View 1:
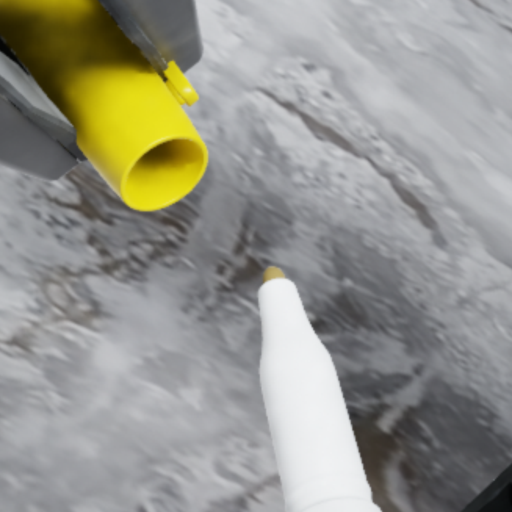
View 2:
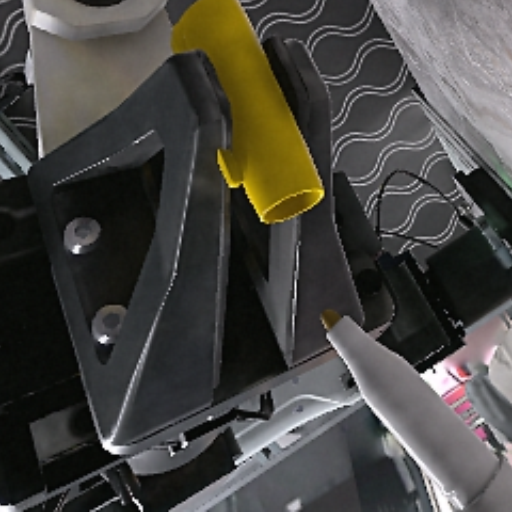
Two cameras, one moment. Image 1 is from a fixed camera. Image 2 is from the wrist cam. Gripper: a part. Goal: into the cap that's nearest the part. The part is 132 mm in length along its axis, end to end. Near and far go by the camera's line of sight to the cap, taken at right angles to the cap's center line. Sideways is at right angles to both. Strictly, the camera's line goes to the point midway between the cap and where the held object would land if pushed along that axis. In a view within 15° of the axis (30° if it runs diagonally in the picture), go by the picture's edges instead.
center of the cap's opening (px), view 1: (164, 173)
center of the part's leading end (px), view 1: (270, 267)
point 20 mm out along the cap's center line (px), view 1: (251, 292)
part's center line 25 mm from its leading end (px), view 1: (319, 463)
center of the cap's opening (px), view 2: (293, 206)
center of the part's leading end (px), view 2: (323, 311)
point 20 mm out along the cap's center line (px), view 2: (345, 321)
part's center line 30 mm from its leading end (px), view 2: (465, 470)
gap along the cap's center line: 17.6 mm
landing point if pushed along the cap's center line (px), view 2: (278, 207)
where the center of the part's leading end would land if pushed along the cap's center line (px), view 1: (193, 164)
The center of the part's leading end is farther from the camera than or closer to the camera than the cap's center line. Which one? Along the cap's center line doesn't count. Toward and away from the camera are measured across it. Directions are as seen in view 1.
farther
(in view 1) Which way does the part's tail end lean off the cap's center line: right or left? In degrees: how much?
left, 19°
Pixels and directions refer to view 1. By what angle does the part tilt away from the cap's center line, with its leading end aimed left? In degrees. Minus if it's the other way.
-19
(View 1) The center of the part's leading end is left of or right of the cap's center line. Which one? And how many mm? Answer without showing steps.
right, 3.2 mm
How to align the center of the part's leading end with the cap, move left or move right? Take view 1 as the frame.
left
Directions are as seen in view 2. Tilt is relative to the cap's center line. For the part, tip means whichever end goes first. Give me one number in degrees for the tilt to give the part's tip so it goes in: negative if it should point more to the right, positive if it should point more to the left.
-17°
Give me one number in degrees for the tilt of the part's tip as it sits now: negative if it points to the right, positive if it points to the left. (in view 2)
+17°
